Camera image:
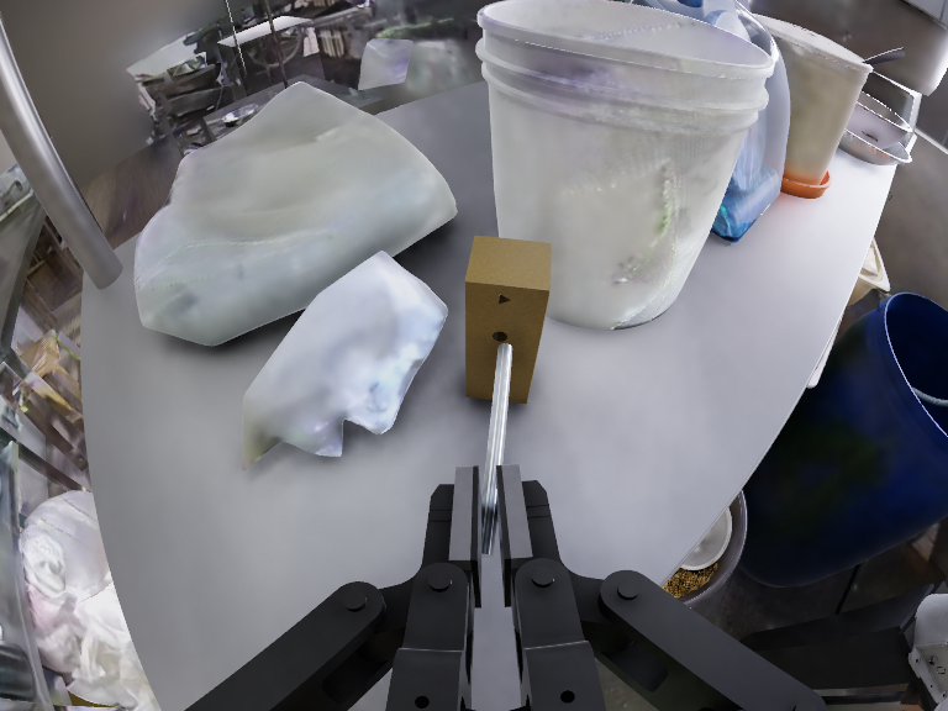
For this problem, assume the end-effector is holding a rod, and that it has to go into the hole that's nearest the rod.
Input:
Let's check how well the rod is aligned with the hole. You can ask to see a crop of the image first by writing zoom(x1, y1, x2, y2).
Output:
zoom(450, 280, 580, 410)
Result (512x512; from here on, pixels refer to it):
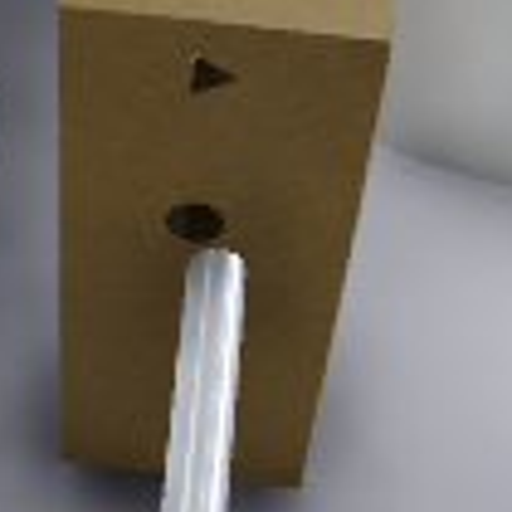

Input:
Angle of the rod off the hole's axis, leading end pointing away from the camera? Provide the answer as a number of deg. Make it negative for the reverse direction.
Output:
0

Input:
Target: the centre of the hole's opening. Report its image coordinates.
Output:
(195, 222)

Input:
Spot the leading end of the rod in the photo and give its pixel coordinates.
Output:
(216, 267)

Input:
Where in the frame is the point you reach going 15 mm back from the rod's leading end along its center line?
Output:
(205, 389)

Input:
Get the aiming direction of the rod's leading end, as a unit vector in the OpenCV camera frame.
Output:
[0.11, -0.79, 0.60]

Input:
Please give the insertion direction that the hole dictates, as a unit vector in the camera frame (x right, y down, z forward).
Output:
[0.13, -0.79, 0.60]

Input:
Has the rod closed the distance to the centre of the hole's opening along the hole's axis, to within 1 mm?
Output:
no

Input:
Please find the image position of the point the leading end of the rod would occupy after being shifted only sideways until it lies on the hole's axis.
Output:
(188, 276)

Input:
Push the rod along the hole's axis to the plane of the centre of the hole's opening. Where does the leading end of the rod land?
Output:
(222, 213)
